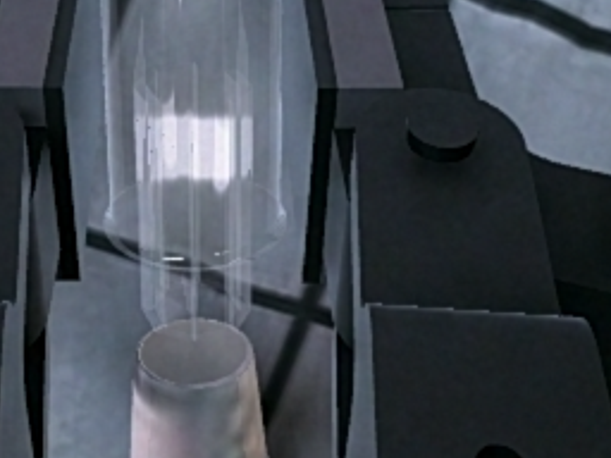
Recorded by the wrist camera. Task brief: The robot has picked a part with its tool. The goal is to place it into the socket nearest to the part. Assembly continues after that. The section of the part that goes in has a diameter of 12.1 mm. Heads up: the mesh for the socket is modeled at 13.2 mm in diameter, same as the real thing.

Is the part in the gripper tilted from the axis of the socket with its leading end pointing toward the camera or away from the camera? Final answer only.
away
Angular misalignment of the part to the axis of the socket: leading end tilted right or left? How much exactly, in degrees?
left, 1°
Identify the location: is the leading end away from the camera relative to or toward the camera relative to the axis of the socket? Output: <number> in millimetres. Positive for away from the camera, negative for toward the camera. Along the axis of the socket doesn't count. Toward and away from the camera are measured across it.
-3.6
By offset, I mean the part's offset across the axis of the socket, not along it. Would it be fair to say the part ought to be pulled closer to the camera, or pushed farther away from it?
pushed
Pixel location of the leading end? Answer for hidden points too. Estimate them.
(196, 308)
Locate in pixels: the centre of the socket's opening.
(193, 350)
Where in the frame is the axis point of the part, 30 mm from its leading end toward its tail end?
(192, 80)
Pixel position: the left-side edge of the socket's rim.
(140, 353)
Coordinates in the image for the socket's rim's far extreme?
(192, 319)
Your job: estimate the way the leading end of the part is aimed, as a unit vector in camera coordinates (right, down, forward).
[0.02, 0.91, 0.42]
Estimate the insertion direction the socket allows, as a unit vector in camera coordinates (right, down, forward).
[0.05, 0.92, 0.39]
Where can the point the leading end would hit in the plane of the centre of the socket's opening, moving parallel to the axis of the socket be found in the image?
(199, 368)
